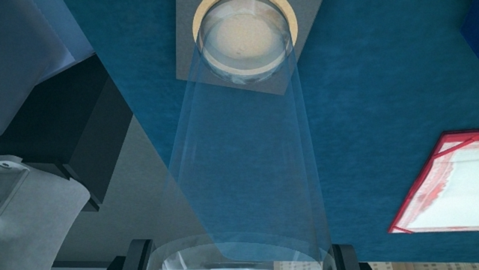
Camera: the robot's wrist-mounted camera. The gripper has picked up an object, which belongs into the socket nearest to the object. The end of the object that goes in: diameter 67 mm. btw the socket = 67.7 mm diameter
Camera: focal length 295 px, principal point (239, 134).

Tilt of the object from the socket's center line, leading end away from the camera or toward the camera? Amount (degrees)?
5 degrees away

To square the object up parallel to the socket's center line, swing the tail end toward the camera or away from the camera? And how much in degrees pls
5 degrees away

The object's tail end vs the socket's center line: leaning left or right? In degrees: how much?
1 degree right

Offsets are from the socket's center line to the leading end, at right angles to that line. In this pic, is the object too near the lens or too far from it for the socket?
Too near
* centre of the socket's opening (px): (244, 35)
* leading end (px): (244, 39)
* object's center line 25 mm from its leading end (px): (243, 58)
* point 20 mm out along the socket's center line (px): (243, 51)
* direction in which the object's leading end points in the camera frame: [0.02, -0.74, 0.67]
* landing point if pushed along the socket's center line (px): (244, 31)
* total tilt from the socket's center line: 5 degrees
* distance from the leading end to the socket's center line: 2.9 mm
